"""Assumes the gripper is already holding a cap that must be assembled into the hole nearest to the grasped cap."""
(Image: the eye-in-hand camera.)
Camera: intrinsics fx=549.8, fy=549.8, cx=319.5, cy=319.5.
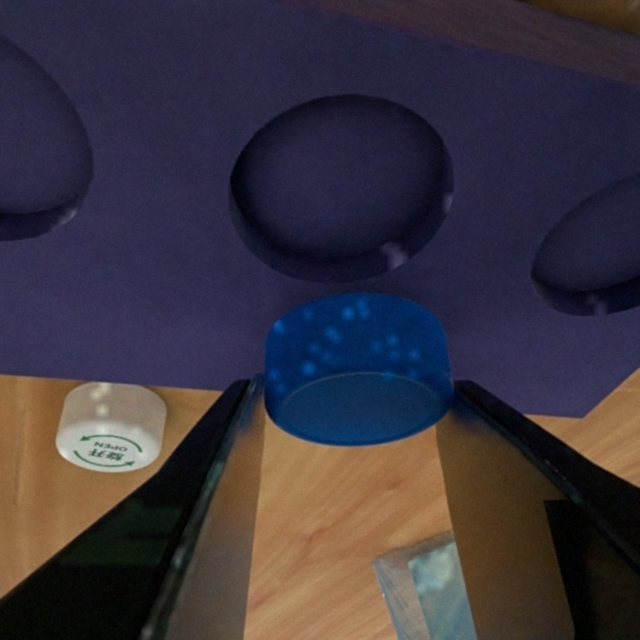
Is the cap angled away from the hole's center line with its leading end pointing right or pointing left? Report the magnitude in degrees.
3.8° right
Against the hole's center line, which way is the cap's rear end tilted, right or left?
Left
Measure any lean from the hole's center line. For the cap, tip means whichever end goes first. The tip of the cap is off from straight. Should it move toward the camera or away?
away
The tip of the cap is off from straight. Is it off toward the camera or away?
toward
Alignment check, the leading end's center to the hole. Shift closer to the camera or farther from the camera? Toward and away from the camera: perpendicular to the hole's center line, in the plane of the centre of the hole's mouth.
Closer
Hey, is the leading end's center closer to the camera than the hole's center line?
No
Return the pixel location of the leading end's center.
(354, 348)
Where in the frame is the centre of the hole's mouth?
(341, 203)
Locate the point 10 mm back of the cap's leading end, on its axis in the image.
(358, 401)
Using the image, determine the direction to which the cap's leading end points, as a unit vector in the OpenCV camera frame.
[-0.02, -0.81, 0.59]
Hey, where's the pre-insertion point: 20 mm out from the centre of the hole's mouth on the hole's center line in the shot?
(356, 291)
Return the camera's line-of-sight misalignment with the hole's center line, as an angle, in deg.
37.2
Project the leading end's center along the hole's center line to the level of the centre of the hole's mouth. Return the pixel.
(345, 286)
